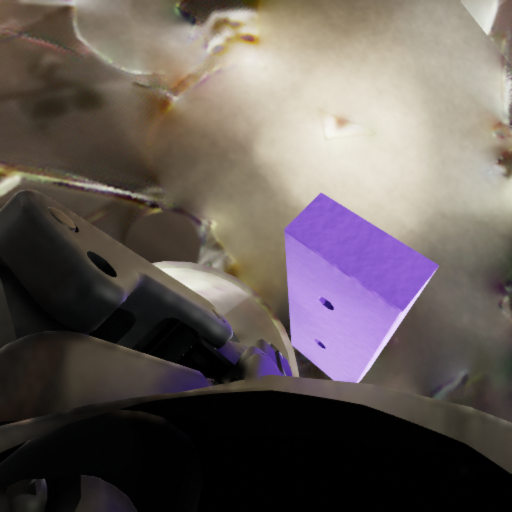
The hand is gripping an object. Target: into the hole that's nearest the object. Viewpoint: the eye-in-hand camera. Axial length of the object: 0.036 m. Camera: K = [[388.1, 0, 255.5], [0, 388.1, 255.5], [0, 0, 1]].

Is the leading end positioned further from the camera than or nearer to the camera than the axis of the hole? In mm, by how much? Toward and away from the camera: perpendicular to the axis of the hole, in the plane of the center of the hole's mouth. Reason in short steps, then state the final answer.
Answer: Leading end at [275, 346], hole at [326, 303]
Gap along the axis ≈ 26.5 mm
Pushed straight in, it lands at [318, 298]
Its miss has a component of 1.5 px further from the camera
Scale that way ≈ 0.82 px/mm
Offset = 1.5 / 0.82 = 1.8 mm
=> Further, 1.8 mm
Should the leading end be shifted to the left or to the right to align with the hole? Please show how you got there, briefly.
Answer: Leading end at [275, 346], hole at [326, 303]
Gap along the axis ≈ 26.5 mm
Pushed straight in, it lands at [318, 298]
Its miss has a component of 9.3 px to the left
Scale that way ≈ 2.53 px/mm
Offset = 9.3 / 2.53 = 3.7 mm
=> Right
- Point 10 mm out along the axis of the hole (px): [310, 321]
